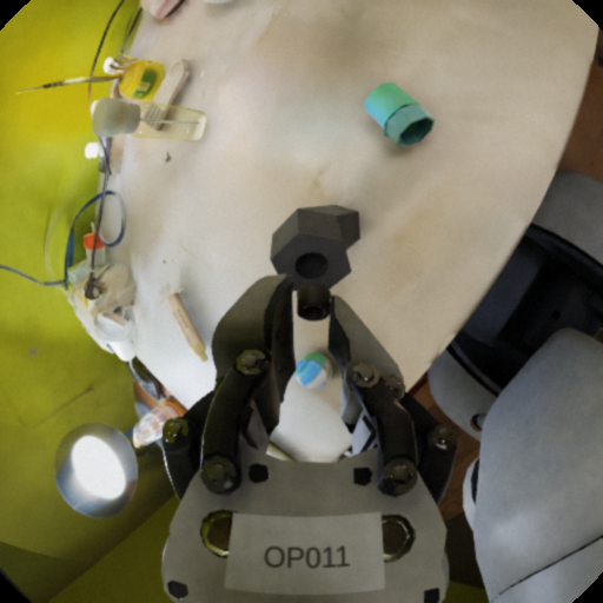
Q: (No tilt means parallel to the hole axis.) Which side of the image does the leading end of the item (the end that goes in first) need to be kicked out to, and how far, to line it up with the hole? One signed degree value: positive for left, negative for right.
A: 5°

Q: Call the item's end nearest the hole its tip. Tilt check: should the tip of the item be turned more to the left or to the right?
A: left

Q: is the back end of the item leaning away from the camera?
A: yes

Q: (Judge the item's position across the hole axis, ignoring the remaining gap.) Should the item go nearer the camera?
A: Yes

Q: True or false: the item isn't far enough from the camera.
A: False
